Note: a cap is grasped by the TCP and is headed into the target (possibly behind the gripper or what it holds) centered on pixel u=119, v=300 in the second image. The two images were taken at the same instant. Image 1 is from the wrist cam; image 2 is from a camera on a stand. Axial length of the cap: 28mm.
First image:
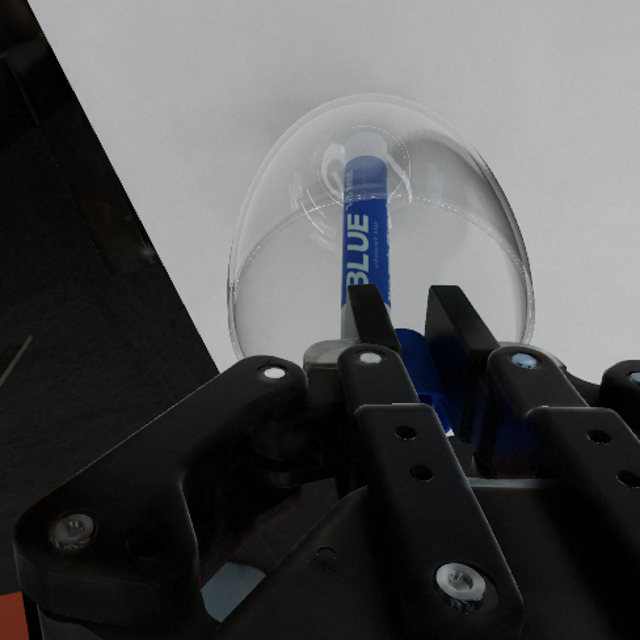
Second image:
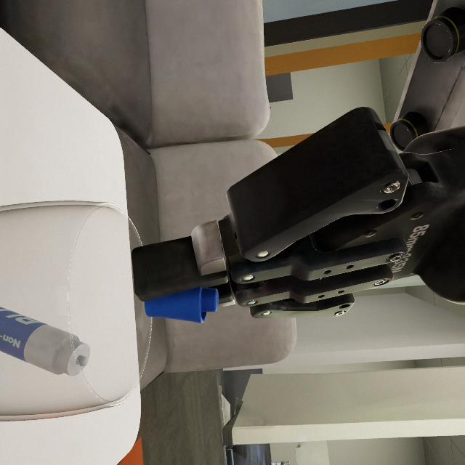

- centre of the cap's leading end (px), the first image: (397, 351)
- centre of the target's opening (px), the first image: (375, 329)
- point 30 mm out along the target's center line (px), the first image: (381, 405)
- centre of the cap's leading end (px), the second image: (150, 297)
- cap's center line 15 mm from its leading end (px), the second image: (185, 299)
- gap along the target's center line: 11.3 mm
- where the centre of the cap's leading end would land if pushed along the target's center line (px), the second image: (124, 300)
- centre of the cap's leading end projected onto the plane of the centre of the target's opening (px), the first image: (394, 325)
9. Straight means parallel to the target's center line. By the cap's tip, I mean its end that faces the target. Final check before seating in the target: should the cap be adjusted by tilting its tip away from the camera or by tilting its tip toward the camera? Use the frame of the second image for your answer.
It should be adjusted by tilting its tip 3° away from the camera.
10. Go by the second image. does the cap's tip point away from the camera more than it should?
no
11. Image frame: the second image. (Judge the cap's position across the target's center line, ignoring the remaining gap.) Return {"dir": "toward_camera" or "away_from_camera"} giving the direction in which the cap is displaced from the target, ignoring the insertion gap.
{"dir": "away_from_camera"}
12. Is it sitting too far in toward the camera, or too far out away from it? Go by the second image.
Too far out away from it
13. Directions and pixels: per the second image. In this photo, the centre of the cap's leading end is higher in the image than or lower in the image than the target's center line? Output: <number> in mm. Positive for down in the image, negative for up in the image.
0.2
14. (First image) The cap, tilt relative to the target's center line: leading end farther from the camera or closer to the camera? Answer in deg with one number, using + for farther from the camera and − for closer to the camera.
-6
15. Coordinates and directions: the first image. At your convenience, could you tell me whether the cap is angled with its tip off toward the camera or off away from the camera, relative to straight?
Toward
